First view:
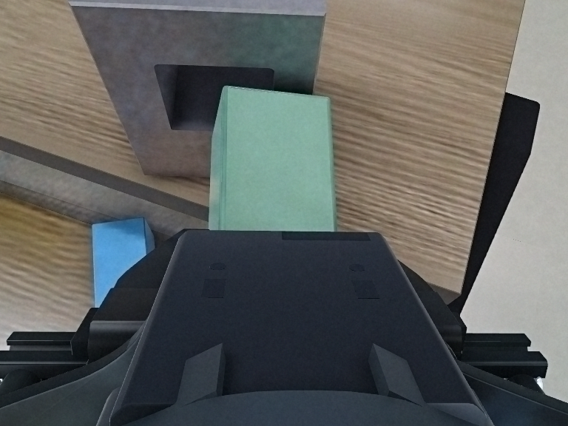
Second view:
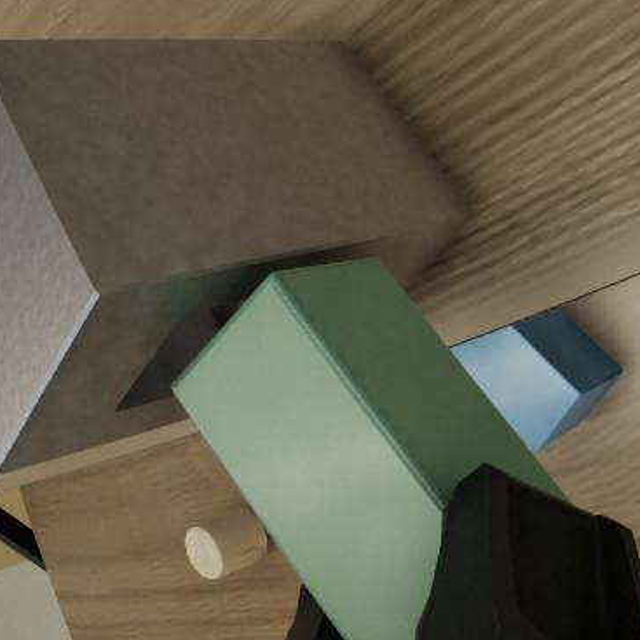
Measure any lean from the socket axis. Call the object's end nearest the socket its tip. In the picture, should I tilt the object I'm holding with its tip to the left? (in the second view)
No

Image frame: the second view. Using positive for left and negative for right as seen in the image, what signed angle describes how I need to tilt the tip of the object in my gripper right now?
-4°

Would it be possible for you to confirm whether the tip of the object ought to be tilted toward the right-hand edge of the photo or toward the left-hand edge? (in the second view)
It ought to be tilted toward the right-hand edge.

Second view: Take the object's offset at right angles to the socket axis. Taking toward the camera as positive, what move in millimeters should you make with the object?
-10 mm

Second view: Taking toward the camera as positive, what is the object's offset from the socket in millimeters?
10 mm

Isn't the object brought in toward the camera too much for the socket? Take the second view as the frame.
Yes

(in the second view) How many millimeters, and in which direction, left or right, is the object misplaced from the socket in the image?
11 mm, right
